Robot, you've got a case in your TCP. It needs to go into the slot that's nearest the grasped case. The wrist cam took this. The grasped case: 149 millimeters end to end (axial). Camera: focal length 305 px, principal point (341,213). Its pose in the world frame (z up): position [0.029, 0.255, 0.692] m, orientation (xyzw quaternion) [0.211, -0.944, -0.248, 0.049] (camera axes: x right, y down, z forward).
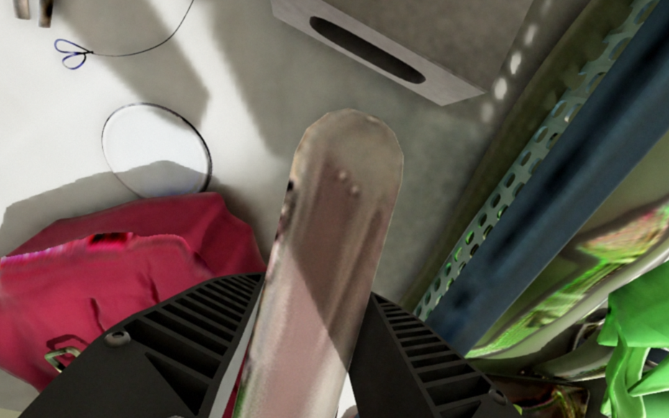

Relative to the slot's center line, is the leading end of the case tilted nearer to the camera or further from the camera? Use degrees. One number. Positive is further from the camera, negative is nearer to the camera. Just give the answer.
1
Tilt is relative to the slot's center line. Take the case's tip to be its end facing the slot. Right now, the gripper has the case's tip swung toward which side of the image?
Left
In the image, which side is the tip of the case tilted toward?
Left
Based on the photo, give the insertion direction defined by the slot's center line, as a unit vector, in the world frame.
[0.00, -0.94, -0.34]
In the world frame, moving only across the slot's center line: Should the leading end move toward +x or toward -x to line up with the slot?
+x
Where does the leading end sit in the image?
(363,113)
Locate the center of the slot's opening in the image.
(368,52)
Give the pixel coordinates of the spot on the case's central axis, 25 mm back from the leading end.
(342,194)
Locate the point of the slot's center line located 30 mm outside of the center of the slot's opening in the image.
(327,149)
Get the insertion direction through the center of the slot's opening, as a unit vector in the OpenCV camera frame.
[0.40, -0.91, -0.13]
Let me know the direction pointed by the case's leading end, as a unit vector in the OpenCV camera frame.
[0.25, -0.96, -0.12]
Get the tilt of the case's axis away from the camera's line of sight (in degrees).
78
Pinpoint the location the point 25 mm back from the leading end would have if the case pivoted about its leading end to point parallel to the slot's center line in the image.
(330,190)
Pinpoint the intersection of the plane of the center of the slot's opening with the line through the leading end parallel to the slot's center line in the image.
(386,61)
